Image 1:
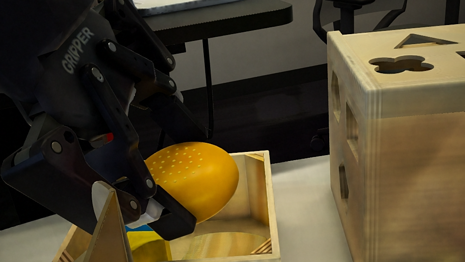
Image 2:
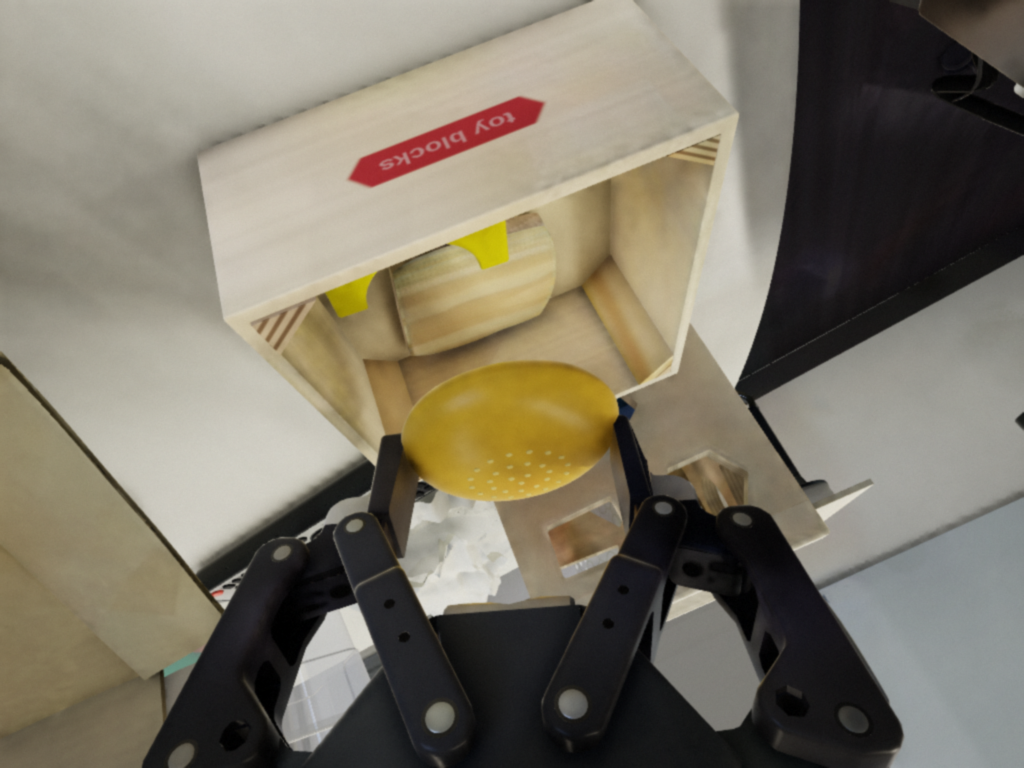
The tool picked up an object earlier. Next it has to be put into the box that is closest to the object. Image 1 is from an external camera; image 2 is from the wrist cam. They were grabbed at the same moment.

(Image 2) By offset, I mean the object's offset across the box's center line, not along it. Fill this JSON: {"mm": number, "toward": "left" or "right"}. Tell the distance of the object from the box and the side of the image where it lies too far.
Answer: {"mm": 13, "toward": "left"}
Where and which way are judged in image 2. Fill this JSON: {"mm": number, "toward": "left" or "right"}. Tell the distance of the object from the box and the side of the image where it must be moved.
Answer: {"mm": 13, "toward": "right"}
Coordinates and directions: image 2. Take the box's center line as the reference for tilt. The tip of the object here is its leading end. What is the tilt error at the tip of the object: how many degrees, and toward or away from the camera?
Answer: 6° away from the camera
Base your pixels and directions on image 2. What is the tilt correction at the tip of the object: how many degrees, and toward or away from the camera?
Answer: 6° toward the camera
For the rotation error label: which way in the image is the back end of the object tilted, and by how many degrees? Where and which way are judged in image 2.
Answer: Left, 11°
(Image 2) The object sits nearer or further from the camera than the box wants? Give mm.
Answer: Further, 9 mm.
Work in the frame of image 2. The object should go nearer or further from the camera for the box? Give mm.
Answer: Nearer, 9 mm.
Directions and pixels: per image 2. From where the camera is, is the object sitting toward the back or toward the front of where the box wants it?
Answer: back
